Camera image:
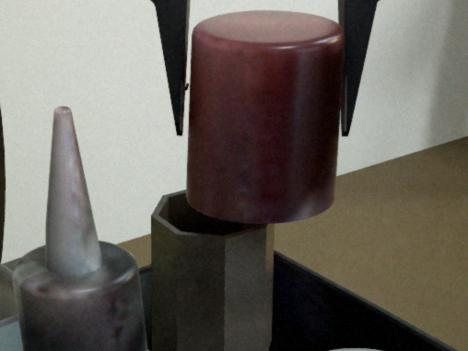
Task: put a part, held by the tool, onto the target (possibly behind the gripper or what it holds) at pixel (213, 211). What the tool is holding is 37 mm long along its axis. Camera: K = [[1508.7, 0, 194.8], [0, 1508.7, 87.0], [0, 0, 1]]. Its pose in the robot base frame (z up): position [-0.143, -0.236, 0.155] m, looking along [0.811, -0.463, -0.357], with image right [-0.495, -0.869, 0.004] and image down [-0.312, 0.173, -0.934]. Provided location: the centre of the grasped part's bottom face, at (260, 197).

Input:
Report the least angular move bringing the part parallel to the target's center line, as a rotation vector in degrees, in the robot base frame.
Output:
[-3, -4, 0]

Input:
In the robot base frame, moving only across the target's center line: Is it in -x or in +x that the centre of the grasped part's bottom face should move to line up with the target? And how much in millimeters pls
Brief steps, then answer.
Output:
Move right ≈ -9.9 mm, along [-0.52, -0.85, 0.00]
Move away from the camera ≈ 5.8 mm, along [0.85, -0.52, 0.00]
x: -9.9 × -0.52 + 5.8 × 0.85 = 10.1 mm
Answer: +x, 10.1 mm

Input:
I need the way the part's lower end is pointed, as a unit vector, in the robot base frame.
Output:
[-0.08, 0.04, -1.00]

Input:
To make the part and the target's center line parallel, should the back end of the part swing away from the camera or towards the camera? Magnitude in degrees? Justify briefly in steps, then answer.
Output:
Lower end at (260, 197)
30 mm back along its center line: (263, 57)
If it were straight, that would be at (263, 61)
The difference has a component of 4.4 px away from the camera
At about 1.69 px/mm, that's 4.4 / 1.69 = 2.6 mm
Its back end leans asin(2.6 / 30) = 5° that way, so its lower end points towards the camera
Answer: Towards, 5 degrees

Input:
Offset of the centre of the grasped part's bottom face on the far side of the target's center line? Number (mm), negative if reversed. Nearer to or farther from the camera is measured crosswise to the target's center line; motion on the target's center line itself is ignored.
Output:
-5.8

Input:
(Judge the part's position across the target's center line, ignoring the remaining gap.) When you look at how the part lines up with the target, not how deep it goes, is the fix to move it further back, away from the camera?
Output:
Yes

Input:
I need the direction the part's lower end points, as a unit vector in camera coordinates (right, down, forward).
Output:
[-0.01, 0.96, 0.27]

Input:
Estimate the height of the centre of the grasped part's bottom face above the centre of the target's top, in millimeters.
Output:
6.0 mm

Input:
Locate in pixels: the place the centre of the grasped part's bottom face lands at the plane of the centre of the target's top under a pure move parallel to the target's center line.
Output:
(260, 224)

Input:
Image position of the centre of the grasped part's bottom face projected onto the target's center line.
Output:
(213, 185)
